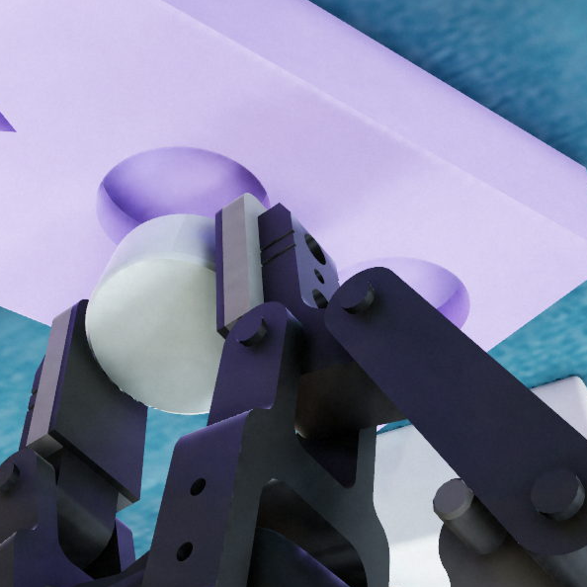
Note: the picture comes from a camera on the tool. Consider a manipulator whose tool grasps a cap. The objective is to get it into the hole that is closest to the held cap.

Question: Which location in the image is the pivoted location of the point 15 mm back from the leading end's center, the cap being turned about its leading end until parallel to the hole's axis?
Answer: (189, 353)

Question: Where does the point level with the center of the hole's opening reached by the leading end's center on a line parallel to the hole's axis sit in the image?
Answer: (195, 219)

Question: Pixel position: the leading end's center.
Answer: (191, 292)

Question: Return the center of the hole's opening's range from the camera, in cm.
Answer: 22.1 cm

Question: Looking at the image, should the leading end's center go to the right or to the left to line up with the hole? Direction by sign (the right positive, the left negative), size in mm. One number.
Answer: -2.6

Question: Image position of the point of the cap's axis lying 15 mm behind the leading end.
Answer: (178, 329)

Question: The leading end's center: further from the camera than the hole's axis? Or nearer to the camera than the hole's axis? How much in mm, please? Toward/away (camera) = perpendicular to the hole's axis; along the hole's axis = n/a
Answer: further, 2.1 mm

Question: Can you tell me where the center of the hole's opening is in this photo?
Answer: (183, 211)

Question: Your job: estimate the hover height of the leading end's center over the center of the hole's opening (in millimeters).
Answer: 20.5 mm

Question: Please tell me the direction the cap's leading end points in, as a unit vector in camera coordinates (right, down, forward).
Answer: [0.13, -0.37, 0.92]

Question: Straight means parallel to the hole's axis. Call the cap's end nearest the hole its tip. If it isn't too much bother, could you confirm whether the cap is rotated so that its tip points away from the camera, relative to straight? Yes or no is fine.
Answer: Yes

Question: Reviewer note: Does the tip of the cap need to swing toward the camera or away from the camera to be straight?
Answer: The tip needs to swing 21° toward the camera.
